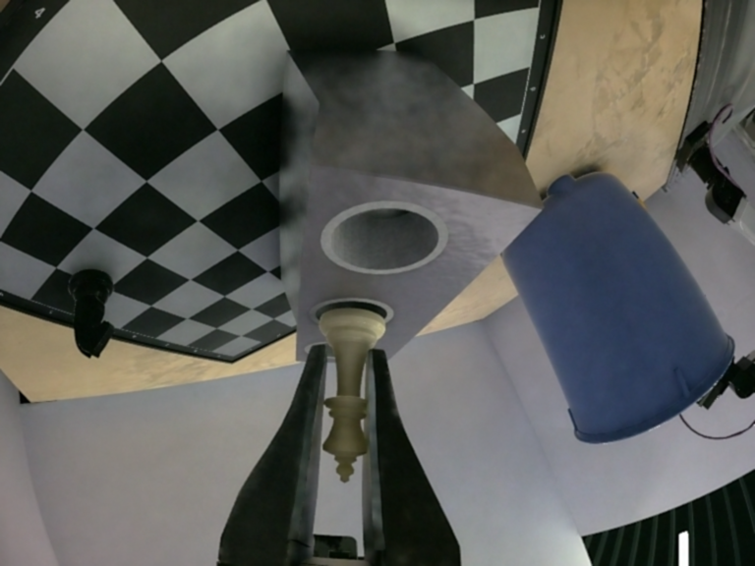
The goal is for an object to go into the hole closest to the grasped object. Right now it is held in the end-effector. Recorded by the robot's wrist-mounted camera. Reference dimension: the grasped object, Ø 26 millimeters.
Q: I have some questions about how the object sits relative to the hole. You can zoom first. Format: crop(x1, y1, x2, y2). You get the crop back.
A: crop(220, 270, 500, 550)
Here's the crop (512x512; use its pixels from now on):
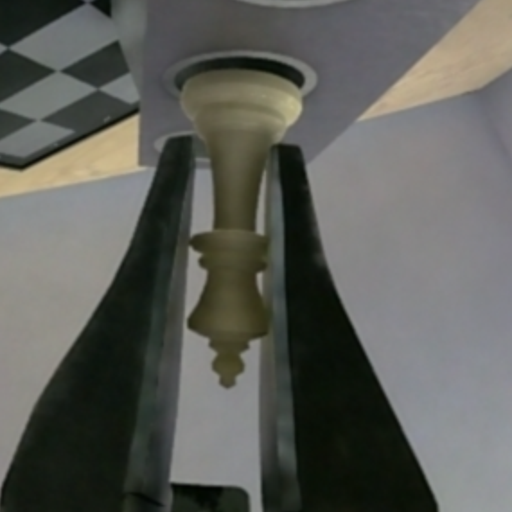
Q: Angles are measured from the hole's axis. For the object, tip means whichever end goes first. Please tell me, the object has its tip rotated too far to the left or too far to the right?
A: Too far to the right.
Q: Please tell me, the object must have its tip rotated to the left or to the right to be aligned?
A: To the left.
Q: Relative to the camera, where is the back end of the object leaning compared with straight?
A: Toward the camera
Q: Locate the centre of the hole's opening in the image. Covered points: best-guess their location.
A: (239,83)
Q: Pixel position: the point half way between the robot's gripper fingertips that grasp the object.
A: (237,169)
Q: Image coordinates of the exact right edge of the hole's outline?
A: (305,82)
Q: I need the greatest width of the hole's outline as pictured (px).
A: 132 px
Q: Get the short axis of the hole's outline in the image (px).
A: 49 px
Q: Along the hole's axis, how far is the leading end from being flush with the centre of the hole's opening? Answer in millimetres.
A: 2.6 mm
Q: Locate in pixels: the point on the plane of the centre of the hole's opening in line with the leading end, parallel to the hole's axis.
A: (241,82)
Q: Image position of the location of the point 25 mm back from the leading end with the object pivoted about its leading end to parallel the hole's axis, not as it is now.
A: (243,208)
